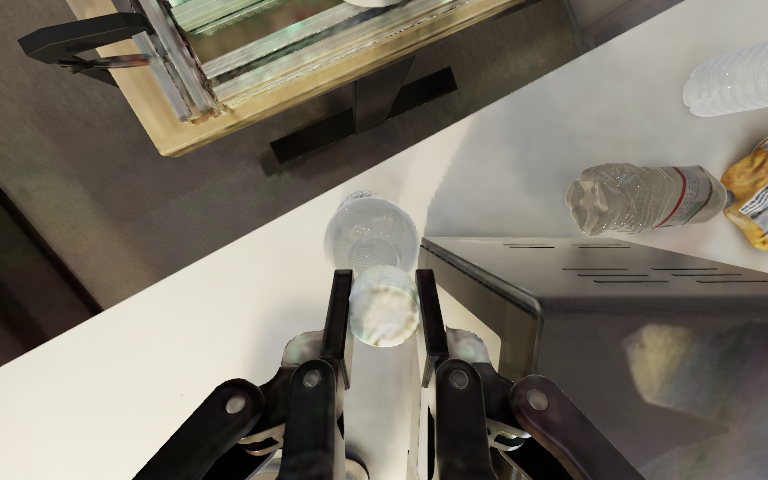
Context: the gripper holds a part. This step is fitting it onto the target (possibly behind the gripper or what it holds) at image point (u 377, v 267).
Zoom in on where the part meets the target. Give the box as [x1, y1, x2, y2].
[310, 210, 440, 340]
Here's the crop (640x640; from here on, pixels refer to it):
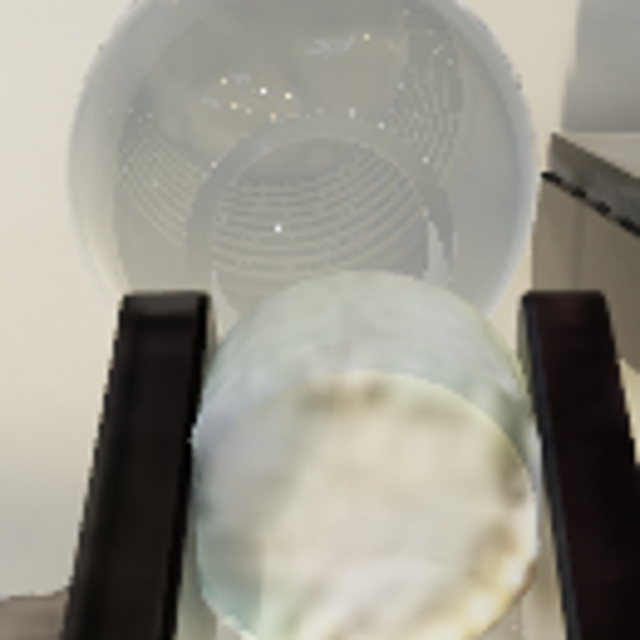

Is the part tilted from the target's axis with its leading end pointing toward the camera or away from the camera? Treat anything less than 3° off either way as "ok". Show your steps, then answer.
Leading end at [363, 429]
10 mm back along its center line: [364, 495]
If it were straight, that would be at [376, 482]
The difference has a component of 10.6 px away from the camera
At about 12.72 px/mm, that's 10.6 / 12.72 = 0.8 mm
Its back end leans asin(0.8 / 10) = 5° that way, so its leading end points toward the camera
Answer: toward

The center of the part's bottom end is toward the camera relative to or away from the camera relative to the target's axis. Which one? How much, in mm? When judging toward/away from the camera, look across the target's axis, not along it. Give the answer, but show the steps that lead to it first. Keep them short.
Leading end at [363, 429], target at [330, 281]
Gap along the axis ≈ 33.9 mm
Pushed straight on, it lands at [330, 300]
Its miss has a component of 18.4 px away from the camera
Scale that way ≈ 9.4 px/mm
Offset = 18.4 / 9.4 = 2.0 mm
Answer: away, 2.0 mm

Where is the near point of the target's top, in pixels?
[301, 168]

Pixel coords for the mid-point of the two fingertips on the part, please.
[362, 372]

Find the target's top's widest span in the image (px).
239 px

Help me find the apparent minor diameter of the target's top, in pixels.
226 px
